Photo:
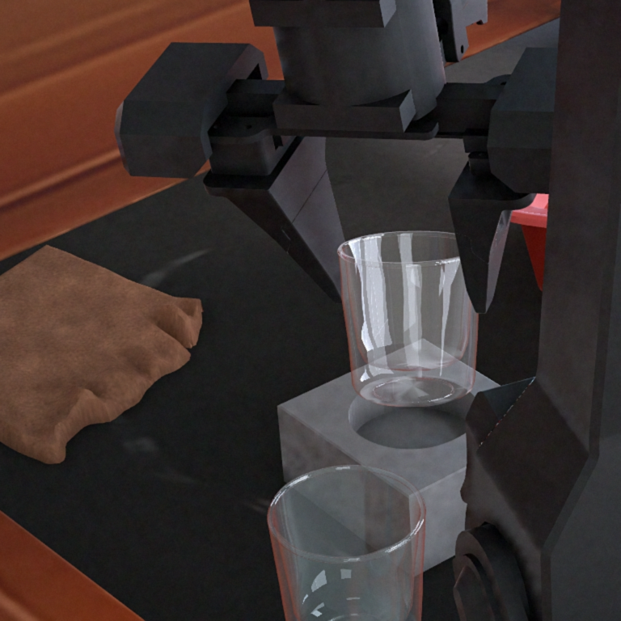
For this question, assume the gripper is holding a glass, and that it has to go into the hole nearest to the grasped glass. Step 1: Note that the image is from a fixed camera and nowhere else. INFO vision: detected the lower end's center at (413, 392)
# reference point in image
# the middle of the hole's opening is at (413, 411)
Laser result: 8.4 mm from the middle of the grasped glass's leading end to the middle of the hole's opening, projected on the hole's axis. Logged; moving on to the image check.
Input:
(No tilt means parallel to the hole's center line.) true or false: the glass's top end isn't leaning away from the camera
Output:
false

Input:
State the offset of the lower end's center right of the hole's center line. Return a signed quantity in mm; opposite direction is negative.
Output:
0

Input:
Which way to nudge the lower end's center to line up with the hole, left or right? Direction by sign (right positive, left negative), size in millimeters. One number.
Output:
0

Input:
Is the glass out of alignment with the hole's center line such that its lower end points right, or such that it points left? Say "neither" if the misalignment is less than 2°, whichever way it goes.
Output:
neither

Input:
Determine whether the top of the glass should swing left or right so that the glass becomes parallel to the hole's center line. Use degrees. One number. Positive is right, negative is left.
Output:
-1

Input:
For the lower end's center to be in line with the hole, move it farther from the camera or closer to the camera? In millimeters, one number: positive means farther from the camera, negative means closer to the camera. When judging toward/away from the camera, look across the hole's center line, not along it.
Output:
-1

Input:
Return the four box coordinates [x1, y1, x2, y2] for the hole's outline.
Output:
[348, 376, 479, 449]

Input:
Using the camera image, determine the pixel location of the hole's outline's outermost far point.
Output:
(411, 376)

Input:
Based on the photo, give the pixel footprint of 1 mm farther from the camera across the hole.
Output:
1.4

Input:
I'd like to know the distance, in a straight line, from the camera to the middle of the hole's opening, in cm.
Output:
81.0 cm

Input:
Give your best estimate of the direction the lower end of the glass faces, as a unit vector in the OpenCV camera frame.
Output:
[0.04, 0.97, 0.25]

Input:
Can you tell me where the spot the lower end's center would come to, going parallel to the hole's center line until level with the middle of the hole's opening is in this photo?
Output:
(414, 410)

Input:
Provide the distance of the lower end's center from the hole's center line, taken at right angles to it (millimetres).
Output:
1 mm
